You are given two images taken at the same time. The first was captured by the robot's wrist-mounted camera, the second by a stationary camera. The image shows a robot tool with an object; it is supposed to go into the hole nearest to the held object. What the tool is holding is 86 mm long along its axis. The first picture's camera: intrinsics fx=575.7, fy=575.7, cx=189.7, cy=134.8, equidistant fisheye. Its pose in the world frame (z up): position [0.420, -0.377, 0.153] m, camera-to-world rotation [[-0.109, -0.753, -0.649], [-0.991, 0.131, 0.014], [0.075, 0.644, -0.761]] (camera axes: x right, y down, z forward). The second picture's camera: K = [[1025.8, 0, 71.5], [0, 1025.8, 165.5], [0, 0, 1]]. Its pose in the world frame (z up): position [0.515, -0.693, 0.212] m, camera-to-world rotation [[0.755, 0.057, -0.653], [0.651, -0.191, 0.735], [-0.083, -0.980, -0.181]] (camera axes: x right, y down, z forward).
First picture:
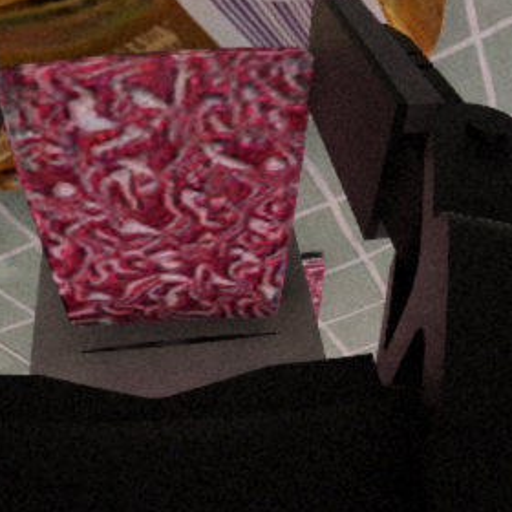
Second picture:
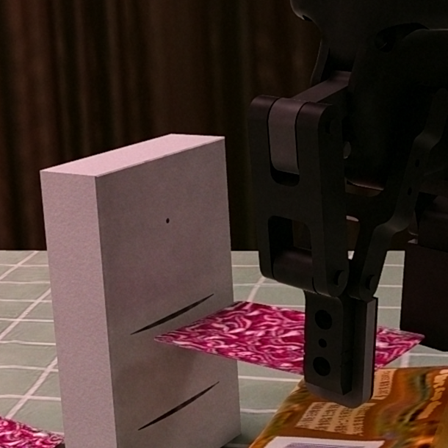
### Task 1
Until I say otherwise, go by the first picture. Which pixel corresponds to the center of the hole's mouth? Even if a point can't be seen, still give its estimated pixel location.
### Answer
(177, 342)
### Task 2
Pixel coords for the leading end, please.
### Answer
(174, 322)
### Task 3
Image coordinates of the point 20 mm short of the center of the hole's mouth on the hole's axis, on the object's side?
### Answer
(170, 306)
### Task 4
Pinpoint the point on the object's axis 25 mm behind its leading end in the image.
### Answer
(169, 270)
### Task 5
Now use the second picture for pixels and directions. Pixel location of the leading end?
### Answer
(196, 320)
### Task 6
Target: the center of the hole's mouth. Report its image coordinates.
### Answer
(174, 315)
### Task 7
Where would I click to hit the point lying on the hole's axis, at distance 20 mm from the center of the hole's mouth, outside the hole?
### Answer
(214, 323)
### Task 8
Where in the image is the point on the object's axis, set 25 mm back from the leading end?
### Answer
(246, 330)
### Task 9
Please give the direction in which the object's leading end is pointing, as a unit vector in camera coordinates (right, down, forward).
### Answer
[-0.70, -0.06, 0.71]
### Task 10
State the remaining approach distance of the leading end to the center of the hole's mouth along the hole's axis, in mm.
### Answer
11 mm
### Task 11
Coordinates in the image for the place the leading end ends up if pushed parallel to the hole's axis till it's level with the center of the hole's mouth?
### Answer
(173, 315)
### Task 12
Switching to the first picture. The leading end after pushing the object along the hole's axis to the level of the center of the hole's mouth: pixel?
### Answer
(178, 342)
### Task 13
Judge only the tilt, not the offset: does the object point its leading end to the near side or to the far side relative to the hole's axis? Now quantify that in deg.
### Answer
1° to the far side
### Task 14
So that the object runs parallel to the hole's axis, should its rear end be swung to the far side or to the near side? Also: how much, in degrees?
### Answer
1° to the far side
